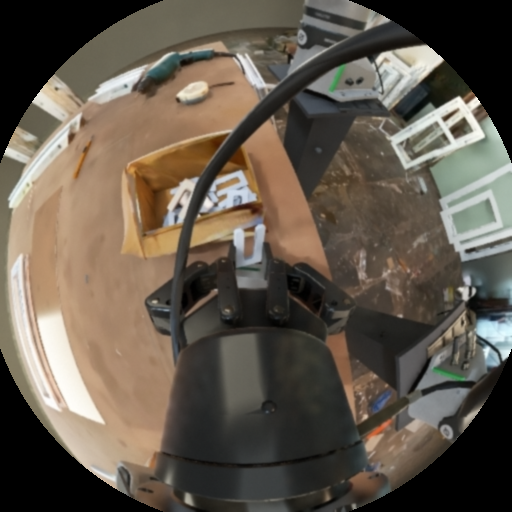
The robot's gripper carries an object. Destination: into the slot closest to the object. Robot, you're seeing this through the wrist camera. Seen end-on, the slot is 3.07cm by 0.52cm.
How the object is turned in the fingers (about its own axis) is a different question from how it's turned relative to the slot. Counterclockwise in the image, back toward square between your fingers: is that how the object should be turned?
No
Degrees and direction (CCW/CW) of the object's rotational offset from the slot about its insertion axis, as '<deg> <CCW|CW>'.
28 CCW
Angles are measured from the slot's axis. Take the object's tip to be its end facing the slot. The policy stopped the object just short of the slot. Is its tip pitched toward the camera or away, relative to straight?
Its tip is pitched away from the camera.
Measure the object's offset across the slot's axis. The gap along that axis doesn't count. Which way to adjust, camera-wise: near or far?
Far.
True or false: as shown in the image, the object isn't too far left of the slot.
True
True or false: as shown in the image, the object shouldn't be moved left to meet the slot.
False
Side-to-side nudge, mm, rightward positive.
-4 mm
